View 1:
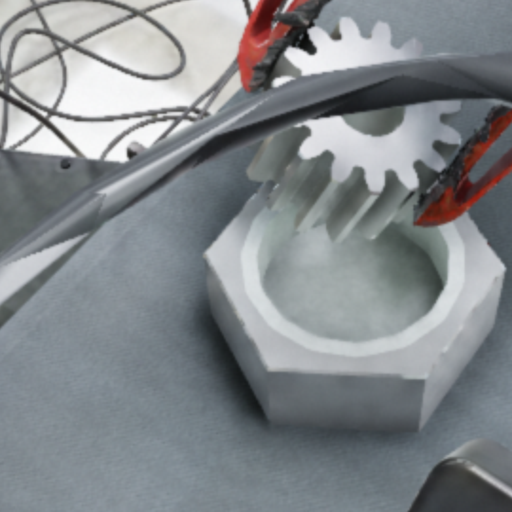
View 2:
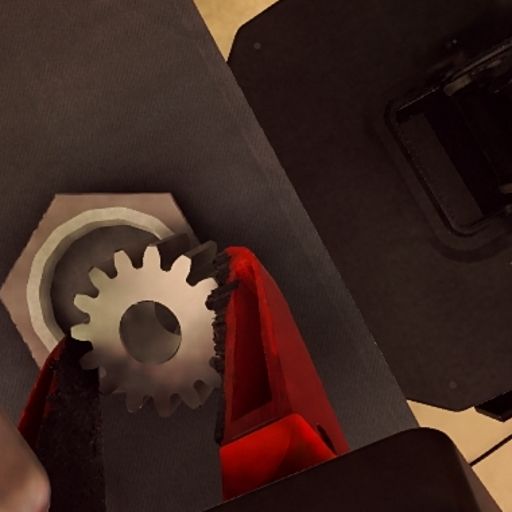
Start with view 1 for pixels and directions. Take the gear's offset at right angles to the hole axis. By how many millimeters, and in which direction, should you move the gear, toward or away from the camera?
20 mm toward the camera
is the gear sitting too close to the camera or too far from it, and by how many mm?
too far from the camera, 20 mm
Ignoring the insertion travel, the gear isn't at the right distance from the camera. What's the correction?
Bring it closer to the camera.
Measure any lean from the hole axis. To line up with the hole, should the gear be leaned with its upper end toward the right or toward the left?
Its upper end should be leaned toward the left.
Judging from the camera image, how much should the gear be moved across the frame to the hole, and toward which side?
5 mm toward the right
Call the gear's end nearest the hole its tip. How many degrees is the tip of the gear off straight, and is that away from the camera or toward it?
9°, away from the camera
